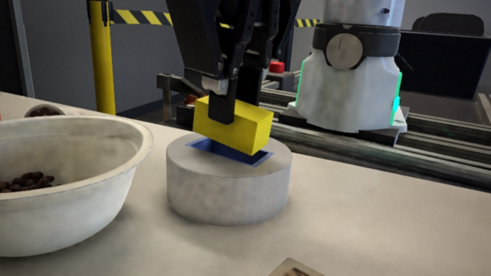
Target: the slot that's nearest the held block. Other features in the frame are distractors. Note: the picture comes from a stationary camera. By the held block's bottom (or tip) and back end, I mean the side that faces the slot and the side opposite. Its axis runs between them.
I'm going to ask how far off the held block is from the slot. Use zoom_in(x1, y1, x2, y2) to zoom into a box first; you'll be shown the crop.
zoom_in(180, 100, 320, 240)
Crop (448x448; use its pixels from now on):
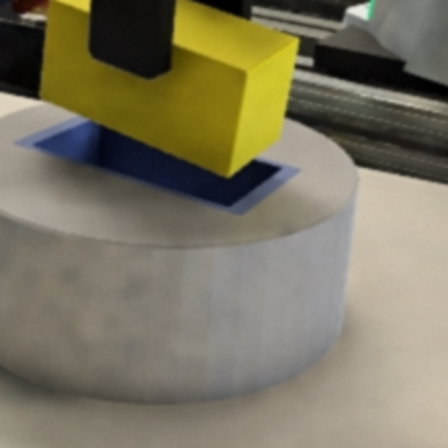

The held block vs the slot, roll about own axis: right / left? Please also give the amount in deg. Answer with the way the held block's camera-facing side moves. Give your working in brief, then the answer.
Across its bottom, its midline runs from [73, 84] to [258, 160]
Matched to the slot, that would run from [72, 84] to [258, 159]
So it's rolled about 0°
=> 0°

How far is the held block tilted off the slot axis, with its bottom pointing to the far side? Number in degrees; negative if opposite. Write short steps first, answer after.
Bottom at [161, 120]
10 mm back along its center line: [165, 85]
If it were straight, that would be at [163, 84]
The difference has a component of 1.2 px to the near side
At about 1.19 px/mm, that's 1.2 / 1.19 = 1.0 mm
Its back end leans asin(1.0 / 10) = 6° that way, so its bottom points to the far side
=> 6

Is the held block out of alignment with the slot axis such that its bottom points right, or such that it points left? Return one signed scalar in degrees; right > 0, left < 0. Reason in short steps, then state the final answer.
Bottom at [161, 120]
10 mm back along its center line: [165, 85]
If it were straight, that would be at [163, 84]
The difference has a component of 2.4 px right
At about 3.83 px/mm, that's 2.4 / 3.83 = 0.6 mm
Its back end leans asin(0.6 / 10) = 3° that way, so its bottom points left
=> -3

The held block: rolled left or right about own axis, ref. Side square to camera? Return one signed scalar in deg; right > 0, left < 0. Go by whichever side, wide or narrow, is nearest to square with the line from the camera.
-33

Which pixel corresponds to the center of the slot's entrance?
[159, 157]

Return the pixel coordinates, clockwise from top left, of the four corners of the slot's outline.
[29, 144], [101, 115], [289, 169], [226, 207]

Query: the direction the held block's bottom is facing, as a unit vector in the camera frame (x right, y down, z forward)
[-0.12, 0.90, 0.43]

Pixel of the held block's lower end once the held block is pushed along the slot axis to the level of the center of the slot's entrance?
[159, 156]

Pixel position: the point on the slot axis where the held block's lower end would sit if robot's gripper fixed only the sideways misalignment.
[160, 120]

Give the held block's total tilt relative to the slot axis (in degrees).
7°
